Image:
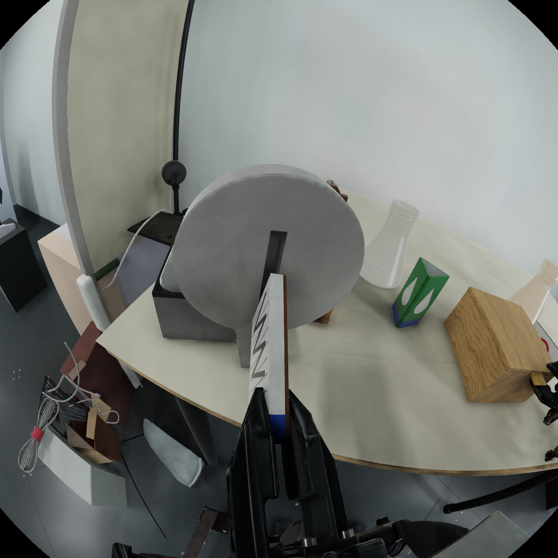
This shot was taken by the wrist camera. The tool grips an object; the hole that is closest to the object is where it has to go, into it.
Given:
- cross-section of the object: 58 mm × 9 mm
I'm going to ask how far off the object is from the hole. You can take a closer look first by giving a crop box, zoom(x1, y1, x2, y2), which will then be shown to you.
zoom(160, 180, 430, 450)
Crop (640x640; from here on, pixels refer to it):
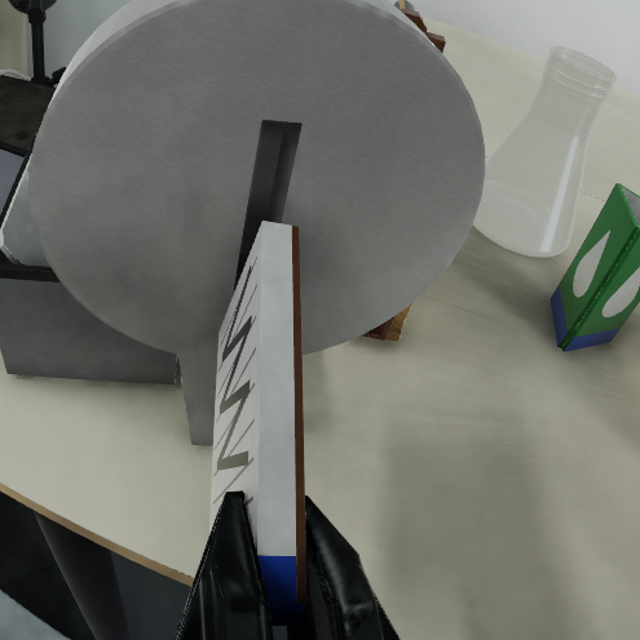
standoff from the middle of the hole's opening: 9 mm
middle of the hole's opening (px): (263, 217)
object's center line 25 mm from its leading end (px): (251, 369)

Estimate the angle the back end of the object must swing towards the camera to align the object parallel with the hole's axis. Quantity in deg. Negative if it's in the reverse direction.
12

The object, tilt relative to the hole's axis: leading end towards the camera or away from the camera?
towards

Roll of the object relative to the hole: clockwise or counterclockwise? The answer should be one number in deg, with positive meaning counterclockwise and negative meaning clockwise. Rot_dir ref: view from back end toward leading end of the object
-5

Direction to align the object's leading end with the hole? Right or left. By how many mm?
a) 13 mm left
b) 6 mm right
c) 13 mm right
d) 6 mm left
b

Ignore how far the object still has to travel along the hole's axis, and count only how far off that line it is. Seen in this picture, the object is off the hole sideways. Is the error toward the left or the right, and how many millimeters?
Toward the left, 6 mm
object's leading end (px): (253, 286)

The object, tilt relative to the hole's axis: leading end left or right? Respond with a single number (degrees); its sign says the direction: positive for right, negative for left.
8

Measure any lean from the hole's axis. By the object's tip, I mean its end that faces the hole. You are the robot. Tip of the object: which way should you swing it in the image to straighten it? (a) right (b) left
b
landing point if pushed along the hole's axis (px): (250, 263)
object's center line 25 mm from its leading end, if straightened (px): (262, 357)
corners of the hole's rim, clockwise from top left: (262, 119), (302, 123), (265, 295), (233, 294)

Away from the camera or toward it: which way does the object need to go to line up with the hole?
toward

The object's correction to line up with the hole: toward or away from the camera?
Toward
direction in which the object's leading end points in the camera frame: [0.00, -0.79, 0.61]
